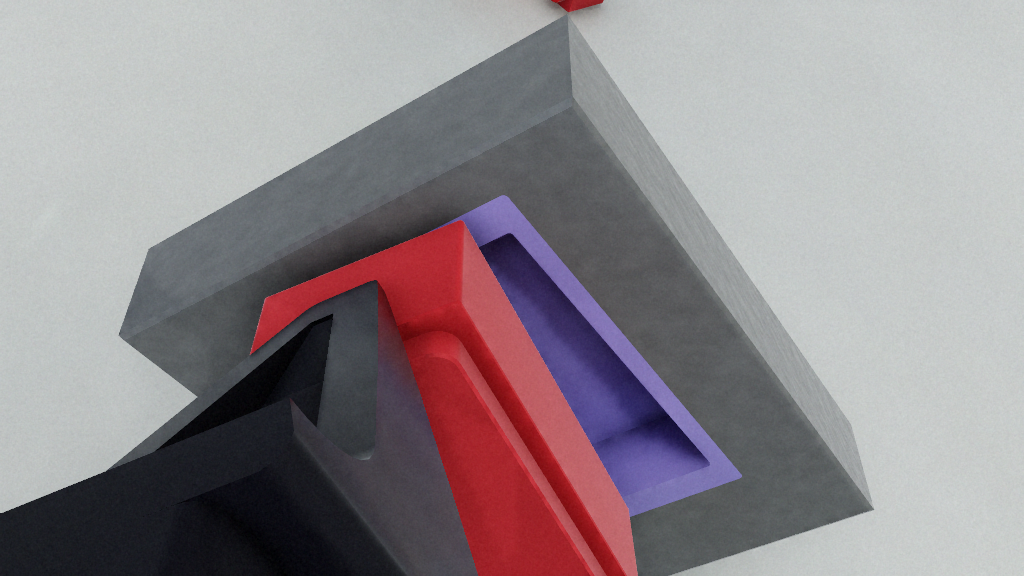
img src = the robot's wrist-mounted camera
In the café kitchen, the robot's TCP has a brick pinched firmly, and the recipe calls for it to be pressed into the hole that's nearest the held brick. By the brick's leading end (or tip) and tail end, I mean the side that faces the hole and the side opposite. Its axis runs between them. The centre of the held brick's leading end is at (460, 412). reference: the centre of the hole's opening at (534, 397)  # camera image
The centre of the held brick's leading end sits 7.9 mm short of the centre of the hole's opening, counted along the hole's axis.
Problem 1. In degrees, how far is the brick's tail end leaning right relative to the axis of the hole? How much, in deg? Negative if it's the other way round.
1
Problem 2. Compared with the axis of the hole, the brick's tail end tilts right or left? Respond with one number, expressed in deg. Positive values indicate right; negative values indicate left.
1
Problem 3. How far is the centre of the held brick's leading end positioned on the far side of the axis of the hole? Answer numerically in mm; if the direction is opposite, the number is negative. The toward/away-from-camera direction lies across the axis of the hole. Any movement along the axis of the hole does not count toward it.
-5.4
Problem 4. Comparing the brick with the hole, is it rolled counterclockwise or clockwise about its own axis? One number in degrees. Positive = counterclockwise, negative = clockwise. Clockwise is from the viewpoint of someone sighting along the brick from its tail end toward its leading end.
-8
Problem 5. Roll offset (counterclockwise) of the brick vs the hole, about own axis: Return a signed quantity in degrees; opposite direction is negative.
-8
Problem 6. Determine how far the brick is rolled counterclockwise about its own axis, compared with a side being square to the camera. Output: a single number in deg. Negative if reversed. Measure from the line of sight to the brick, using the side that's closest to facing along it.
27
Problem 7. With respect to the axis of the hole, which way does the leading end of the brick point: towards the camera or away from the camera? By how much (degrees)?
9° away
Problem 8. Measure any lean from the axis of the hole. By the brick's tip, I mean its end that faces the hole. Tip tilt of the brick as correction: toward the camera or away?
As correction, the tip should be tilted 9° toward the camera.
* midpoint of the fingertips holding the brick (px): (460, 460)
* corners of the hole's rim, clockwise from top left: (331, 318), (510, 231), (711, 464), (552, 522)
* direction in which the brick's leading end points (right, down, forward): [-0.02, -0.59, 0.81]
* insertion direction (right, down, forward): [0.00, -0.70, 0.72]
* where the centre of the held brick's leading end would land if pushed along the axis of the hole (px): (462, 374)
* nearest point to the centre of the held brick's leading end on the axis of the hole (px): (535, 435)
